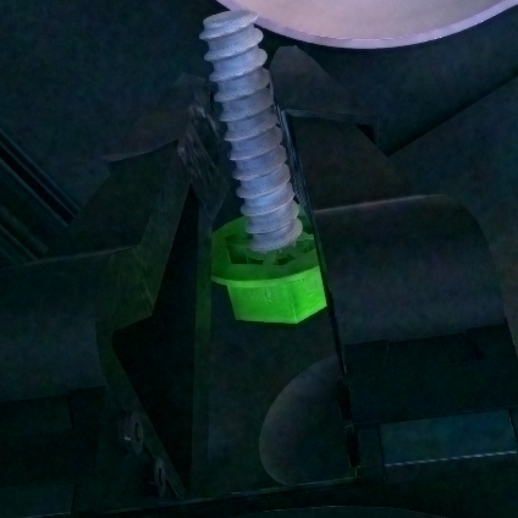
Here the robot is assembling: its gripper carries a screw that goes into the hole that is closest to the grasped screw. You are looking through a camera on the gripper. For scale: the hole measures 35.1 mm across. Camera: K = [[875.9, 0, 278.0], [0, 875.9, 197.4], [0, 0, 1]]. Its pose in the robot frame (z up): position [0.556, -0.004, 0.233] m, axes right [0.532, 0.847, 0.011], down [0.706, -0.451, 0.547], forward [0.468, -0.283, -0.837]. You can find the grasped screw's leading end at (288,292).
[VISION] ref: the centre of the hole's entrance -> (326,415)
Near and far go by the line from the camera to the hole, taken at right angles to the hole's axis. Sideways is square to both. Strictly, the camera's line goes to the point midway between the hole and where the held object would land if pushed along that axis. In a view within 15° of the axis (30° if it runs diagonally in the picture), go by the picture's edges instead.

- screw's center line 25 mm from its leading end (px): (264,185)
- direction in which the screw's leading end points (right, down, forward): [0.19, 0.90, 0.39]
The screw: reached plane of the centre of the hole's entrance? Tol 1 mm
no
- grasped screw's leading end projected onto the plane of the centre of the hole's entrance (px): (352,372)
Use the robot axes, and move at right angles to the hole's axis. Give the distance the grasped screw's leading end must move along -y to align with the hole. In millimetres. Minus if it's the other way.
7.6
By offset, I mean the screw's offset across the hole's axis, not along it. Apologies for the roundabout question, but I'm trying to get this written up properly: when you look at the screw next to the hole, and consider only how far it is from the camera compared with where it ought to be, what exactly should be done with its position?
Move it closer to the camera
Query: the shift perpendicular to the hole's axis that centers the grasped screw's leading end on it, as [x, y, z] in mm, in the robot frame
[0.0, -7.6, 9.1]
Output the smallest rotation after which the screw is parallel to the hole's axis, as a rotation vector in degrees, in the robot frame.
[0, 10, 21]
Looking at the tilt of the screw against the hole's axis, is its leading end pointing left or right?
left
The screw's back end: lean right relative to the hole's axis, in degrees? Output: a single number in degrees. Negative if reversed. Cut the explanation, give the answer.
23
